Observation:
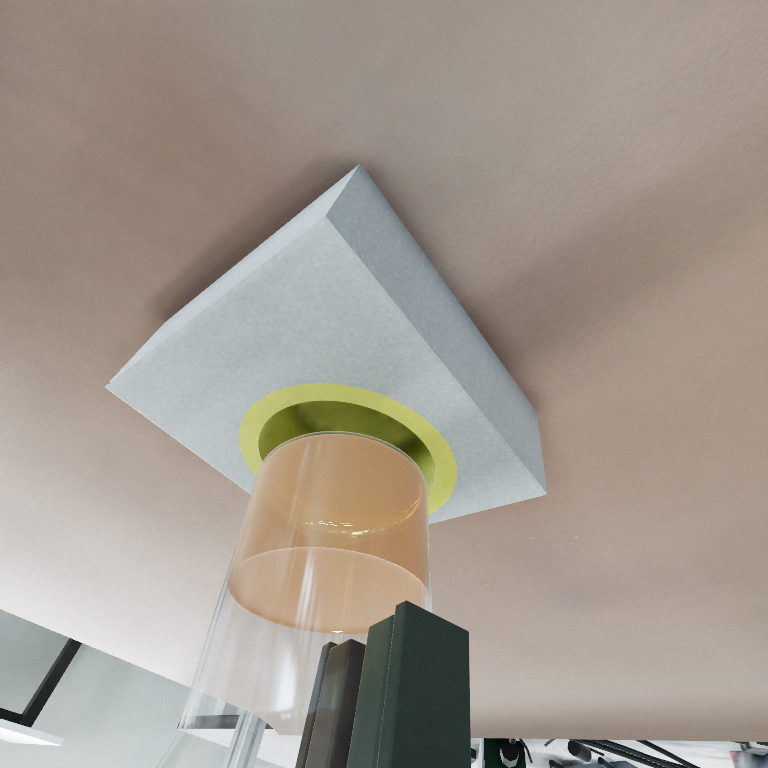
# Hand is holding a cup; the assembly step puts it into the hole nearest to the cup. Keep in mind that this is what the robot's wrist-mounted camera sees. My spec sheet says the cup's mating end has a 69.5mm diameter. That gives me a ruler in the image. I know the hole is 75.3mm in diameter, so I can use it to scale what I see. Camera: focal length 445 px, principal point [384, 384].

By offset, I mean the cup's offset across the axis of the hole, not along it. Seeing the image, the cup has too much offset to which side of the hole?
The right
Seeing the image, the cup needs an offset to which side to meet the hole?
The left
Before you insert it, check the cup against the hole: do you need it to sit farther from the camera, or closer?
Closer
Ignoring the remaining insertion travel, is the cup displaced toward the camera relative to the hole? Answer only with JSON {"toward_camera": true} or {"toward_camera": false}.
{"toward_camera": false}
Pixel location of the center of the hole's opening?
[345, 466]
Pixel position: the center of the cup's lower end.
[343, 481]
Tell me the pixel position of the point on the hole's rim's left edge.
[258, 442]
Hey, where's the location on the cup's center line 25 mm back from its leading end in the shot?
[336, 537]
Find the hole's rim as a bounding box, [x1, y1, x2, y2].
[258, 400, 435, 516]
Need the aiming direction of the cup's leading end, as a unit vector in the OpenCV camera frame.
[0.04, -0.67, 0.74]
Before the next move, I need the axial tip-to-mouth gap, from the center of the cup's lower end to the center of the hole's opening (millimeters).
5 mm
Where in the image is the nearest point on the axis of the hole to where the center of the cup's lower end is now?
[343, 475]
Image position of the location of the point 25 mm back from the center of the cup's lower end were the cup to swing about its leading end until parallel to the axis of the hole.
[328, 536]
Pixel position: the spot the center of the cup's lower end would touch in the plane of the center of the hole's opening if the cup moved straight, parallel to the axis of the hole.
[346, 472]
